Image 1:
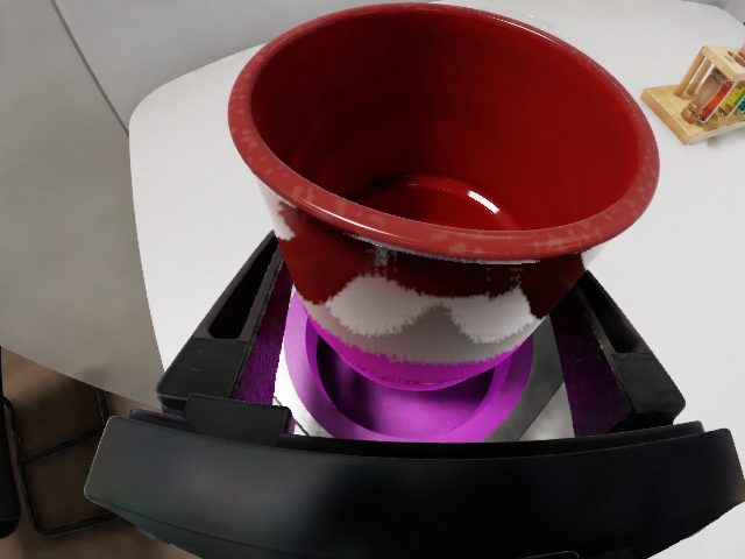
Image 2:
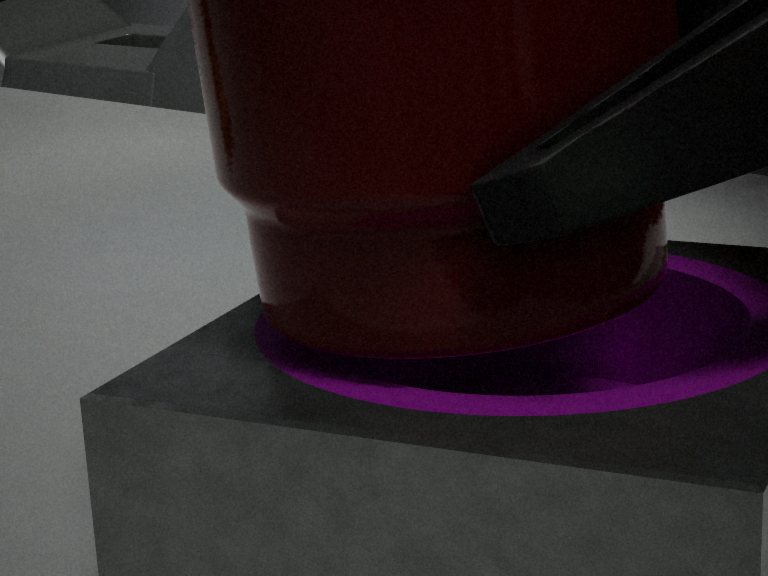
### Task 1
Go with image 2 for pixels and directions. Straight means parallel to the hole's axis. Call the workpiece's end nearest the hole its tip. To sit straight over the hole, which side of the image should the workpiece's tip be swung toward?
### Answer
Left
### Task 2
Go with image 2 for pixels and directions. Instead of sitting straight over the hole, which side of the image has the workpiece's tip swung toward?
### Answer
Right
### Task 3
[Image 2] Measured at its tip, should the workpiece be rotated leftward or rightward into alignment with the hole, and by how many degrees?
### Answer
Leftward, 5°
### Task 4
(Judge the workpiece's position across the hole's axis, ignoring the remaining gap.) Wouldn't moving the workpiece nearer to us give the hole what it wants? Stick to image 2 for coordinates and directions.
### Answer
No
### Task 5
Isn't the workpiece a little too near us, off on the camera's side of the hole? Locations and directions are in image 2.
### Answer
Yes
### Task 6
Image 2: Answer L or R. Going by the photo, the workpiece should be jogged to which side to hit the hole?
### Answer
R
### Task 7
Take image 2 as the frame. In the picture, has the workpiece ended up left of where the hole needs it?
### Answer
Yes
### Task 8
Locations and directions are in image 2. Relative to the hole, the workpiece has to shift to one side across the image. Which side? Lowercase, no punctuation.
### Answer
right
